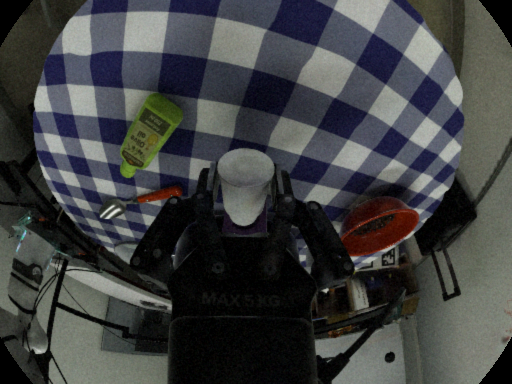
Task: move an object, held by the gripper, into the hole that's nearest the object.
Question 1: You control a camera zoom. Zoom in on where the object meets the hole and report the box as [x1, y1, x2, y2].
[190, 130, 340, 280]
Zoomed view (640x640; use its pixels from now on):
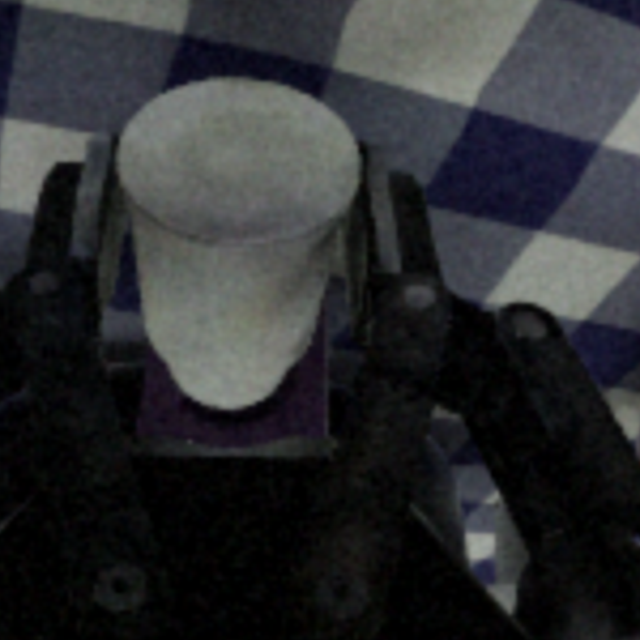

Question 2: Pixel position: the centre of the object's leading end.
[227, 362]

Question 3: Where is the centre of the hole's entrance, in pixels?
[235, 371]

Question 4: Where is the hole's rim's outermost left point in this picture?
[173, 385]

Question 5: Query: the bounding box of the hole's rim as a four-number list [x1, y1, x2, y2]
[172, 320, 298, 426]

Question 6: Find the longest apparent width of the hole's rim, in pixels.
126

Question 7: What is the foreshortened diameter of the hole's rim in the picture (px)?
104

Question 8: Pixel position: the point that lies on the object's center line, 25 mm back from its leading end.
[230, 301]

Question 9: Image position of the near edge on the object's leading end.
[237, 410]

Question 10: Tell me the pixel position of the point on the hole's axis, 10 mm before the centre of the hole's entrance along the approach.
[230, 352]

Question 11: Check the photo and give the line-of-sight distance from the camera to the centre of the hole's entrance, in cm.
25.8 cm

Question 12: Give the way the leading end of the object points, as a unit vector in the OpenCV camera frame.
[-0.08, 0.65, 0.76]

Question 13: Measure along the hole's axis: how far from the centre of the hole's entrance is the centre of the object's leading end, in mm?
36.5 mm

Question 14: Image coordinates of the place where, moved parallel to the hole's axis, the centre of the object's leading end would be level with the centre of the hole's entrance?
[244, 434]

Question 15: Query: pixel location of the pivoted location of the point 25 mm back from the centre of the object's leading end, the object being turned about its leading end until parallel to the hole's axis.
[212, 301]

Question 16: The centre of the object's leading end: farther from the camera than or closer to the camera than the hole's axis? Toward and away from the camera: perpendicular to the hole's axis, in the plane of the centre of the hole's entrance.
closer

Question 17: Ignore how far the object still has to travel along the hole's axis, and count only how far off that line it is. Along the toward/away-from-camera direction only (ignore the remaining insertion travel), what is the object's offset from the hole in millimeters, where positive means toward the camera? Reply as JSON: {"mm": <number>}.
{"mm": 21.7}

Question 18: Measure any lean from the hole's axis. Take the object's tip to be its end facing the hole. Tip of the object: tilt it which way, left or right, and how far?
9° to the right
